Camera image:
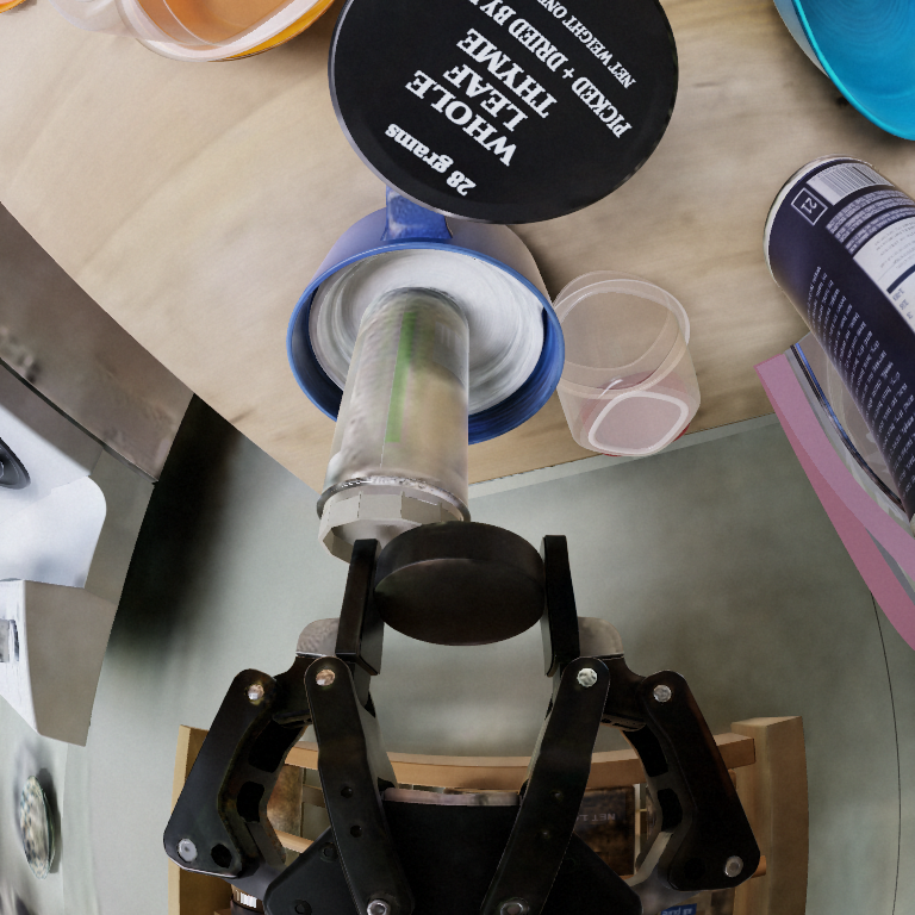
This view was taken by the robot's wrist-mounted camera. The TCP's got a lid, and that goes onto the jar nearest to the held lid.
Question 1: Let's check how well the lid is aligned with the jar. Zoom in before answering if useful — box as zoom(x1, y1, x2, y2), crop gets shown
zoom(240, 250, 660, 670)
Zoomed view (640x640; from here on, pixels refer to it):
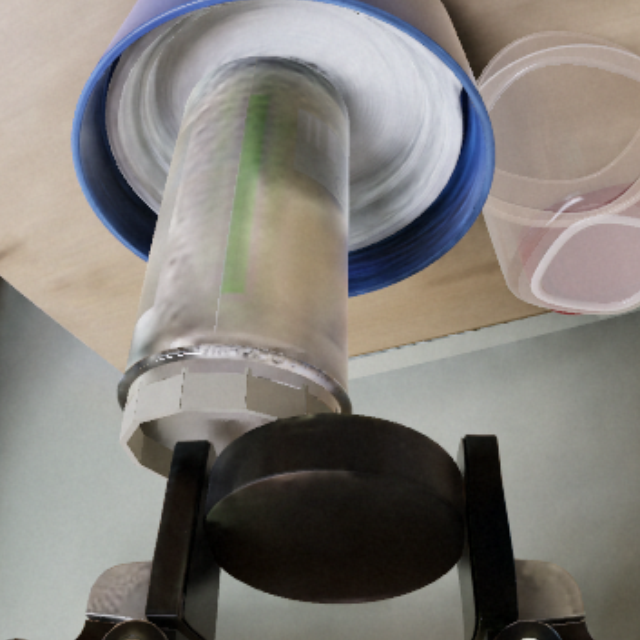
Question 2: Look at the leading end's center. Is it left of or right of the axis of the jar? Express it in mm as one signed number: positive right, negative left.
+22
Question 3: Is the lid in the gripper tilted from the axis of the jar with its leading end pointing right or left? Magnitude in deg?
Right, 1.7 degrees
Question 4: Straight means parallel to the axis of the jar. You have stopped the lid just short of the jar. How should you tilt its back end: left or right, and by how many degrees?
Right, 1.7°
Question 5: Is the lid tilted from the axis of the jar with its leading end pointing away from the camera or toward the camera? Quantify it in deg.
Away, 14.5 degrees
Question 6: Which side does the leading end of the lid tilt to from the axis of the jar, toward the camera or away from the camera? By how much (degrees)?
Away, 14.5 degrees
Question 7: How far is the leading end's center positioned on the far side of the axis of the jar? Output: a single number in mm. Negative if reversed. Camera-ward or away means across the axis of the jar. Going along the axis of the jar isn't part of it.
+1
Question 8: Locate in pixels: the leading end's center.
[336, 495]
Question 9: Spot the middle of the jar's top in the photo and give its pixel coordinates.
[228, 457]
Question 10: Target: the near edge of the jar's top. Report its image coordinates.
[222, 407]
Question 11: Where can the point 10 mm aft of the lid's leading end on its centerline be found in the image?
[335, 539]
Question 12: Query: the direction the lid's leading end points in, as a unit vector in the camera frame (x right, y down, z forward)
[0.02, -0.65, 0.76]
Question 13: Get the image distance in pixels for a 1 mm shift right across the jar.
5.0
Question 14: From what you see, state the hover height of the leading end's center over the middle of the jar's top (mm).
6 mm
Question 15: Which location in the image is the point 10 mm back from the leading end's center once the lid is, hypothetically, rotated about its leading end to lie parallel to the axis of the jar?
[335, 544]
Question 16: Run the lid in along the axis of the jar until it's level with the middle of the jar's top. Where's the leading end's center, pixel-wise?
[336, 465]
